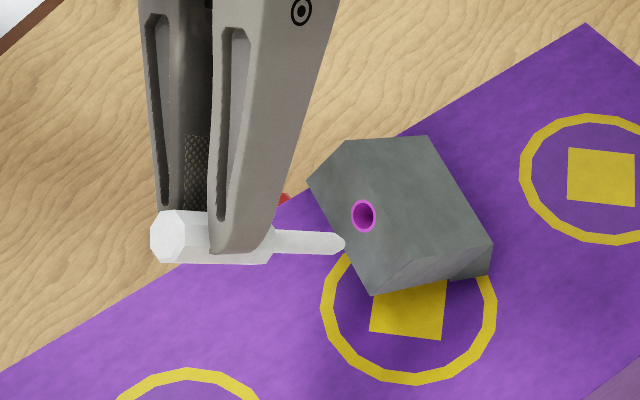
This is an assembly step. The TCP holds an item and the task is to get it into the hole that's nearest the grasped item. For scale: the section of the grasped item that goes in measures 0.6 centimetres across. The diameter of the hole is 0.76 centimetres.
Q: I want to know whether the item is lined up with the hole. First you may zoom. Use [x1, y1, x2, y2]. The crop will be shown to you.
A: [260, 160, 460, 360]
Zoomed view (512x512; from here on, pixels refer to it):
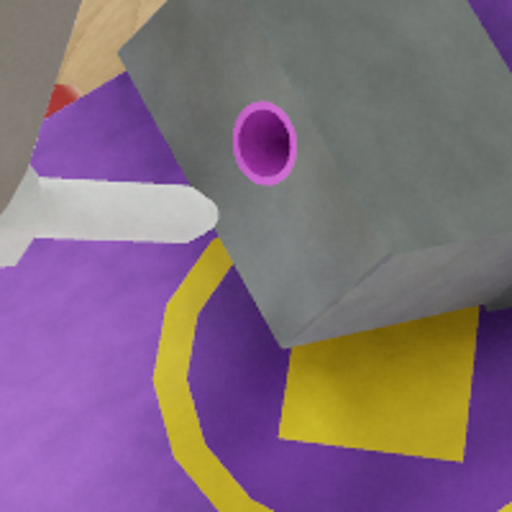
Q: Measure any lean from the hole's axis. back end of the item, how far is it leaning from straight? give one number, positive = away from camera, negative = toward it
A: -2.4°
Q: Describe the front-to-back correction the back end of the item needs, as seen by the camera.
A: Leaning away from the camera
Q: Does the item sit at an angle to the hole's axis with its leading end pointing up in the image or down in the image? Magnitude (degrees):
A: 7.7 degrees down
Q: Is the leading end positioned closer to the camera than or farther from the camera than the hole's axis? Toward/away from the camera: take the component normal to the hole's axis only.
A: Closer
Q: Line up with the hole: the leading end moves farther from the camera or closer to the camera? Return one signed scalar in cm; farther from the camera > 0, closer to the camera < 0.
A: +0.27
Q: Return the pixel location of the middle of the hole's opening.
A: [264, 143]
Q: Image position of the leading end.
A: [208, 215]
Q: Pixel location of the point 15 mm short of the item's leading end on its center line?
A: [113, 211]
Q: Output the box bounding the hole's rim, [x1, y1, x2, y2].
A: [238, 109, 290, 177]
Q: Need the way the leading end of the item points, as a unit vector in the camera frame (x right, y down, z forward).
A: [0.66, 0.06, 0.75]
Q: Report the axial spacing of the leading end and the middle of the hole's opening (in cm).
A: 1.38
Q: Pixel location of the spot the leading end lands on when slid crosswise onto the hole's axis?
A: [180, 155]
